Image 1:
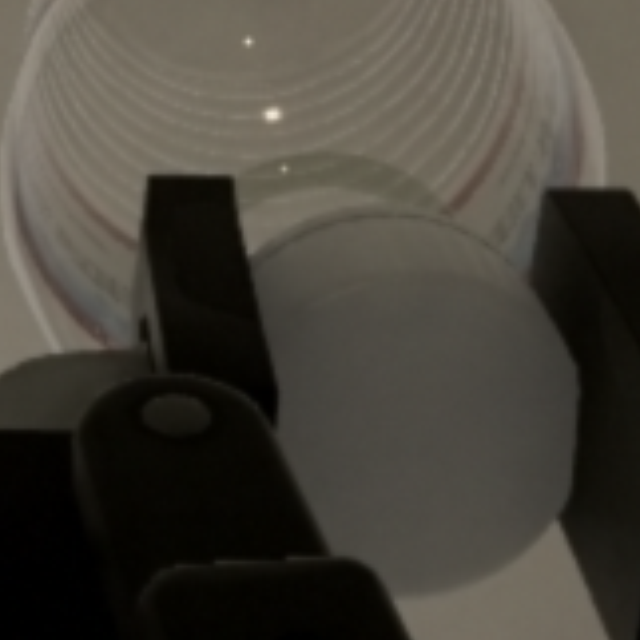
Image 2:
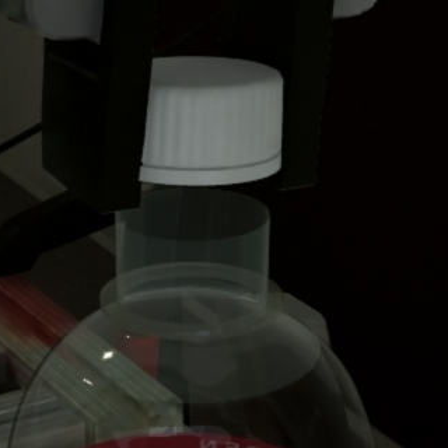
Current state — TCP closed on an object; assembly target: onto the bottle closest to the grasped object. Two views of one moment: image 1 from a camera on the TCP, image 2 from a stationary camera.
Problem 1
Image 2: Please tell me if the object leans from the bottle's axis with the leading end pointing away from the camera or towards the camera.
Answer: Towards

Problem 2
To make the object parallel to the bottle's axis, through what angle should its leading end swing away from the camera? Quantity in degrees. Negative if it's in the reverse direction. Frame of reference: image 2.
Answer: 4.7

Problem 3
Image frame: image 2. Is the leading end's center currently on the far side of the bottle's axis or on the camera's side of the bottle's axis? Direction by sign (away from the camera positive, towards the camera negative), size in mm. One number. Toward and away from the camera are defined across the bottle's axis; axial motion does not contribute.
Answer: 5

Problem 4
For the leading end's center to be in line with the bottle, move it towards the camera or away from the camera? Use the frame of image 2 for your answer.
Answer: Towards

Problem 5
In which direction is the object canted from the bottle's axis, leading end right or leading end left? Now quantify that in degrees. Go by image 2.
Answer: Left, 1.1 deg

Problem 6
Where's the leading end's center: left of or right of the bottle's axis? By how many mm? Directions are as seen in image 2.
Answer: 0 mm

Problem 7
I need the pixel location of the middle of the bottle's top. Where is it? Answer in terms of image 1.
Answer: (320, 310)

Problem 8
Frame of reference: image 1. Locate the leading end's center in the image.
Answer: (372, 367)

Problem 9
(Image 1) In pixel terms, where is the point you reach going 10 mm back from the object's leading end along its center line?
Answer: (393, 416)

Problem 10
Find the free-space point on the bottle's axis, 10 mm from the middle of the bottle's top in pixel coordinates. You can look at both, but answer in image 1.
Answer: (330, 356)

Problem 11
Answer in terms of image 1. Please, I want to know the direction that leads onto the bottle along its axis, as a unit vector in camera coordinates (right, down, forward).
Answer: [0.06, -0.34, 0.94]

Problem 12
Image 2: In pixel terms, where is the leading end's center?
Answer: (191, 163)

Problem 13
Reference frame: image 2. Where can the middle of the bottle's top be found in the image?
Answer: (191, 294)

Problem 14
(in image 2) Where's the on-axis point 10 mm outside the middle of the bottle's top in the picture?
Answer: (191, 235)

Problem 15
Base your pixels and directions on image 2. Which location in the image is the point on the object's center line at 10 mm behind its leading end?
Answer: (193, 101)

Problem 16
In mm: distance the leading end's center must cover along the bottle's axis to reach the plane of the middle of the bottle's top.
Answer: 21 mm

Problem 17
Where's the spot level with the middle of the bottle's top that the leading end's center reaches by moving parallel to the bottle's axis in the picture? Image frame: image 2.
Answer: (190, 283)

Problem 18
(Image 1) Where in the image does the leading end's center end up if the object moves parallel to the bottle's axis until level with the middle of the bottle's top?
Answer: (349, 271)

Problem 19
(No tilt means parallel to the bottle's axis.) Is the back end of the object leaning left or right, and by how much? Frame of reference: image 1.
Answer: Right, 4.1°

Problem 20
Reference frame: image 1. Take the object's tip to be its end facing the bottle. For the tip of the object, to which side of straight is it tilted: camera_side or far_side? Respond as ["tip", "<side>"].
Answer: ["tip", "far_side"]
